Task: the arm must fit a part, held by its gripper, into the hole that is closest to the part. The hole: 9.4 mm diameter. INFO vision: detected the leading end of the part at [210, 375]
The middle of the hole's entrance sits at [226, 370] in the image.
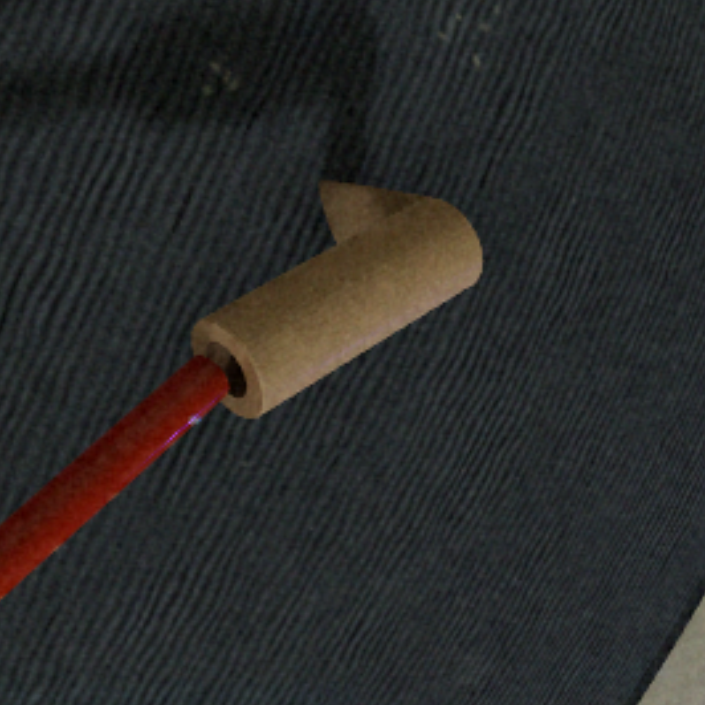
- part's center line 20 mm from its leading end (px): [118, 456]
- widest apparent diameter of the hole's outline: 65 px
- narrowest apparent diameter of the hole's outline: 28 px
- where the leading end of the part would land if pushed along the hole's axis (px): [223, 367]
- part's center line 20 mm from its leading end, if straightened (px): [99, 441]
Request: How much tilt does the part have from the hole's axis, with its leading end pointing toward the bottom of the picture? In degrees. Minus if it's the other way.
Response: -8.8
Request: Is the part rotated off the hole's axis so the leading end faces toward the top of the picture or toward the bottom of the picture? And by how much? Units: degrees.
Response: up, 8.8 degrees
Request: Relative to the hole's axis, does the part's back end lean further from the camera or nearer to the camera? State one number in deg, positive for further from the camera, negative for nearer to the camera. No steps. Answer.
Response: -6.9
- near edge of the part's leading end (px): [221, 368]
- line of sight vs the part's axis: 57.9 degrees
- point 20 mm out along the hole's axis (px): [117, 435]
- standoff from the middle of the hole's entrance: 2.6 mm
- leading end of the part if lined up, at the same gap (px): [212, 378]
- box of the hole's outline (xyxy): [205, 341, 247, 398]
